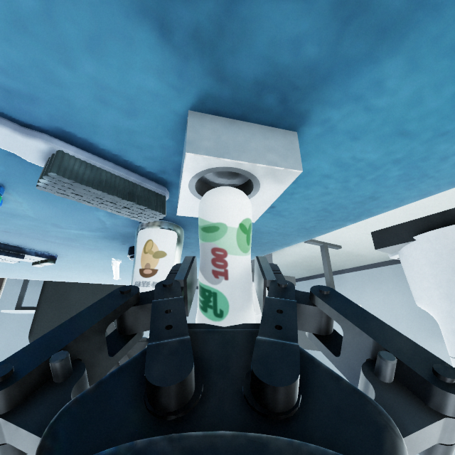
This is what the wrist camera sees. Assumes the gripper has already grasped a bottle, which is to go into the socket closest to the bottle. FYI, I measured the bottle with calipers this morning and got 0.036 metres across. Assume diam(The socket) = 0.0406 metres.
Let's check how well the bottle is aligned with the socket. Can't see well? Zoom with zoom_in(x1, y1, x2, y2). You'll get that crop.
zoom_in(120, 150, 350, 380)
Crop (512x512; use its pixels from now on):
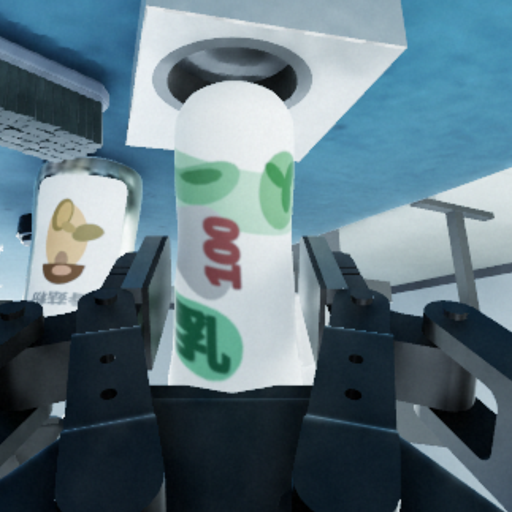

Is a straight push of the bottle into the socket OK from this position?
No. Swing the bottle's back end 7° toward the camera, pivoting on its leading end. Then push it straight in.

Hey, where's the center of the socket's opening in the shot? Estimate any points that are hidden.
[232, 85]

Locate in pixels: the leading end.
[234, 92]

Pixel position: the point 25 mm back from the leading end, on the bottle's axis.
[234, 170]

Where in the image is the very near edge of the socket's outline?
[232, 46]

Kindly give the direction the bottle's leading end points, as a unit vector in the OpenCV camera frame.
[-0.01, -0.97, 0.25]

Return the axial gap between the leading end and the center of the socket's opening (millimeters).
2

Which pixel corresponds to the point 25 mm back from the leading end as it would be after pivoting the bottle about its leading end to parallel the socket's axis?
[234, 166]

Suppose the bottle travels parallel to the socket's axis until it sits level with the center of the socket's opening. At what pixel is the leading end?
[234, 85]
